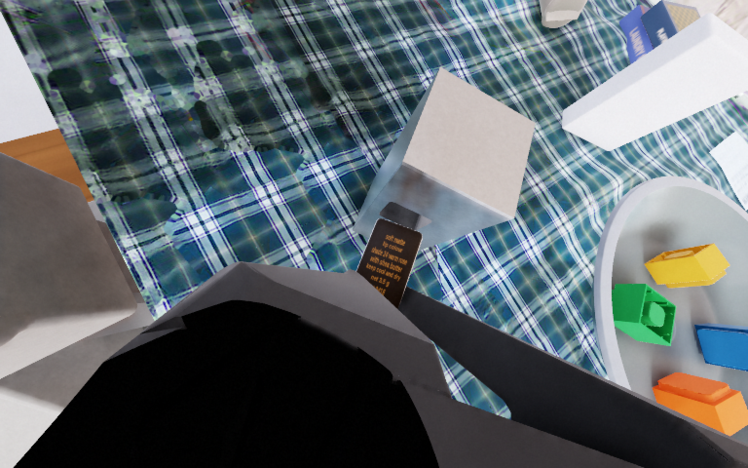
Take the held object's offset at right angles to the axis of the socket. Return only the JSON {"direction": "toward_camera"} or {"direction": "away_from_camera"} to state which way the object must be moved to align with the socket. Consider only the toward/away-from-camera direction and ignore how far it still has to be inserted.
{"direction": "away_from_camera"}
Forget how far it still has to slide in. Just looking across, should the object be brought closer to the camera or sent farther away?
farther away
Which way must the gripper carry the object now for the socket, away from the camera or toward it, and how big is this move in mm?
Away from the camera, 3.7 mm.
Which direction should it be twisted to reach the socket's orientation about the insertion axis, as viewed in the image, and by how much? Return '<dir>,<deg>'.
clockwise,14
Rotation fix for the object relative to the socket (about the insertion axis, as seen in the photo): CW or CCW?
CW
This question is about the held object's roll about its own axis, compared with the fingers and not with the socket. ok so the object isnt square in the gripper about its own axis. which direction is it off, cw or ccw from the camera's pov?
ccw
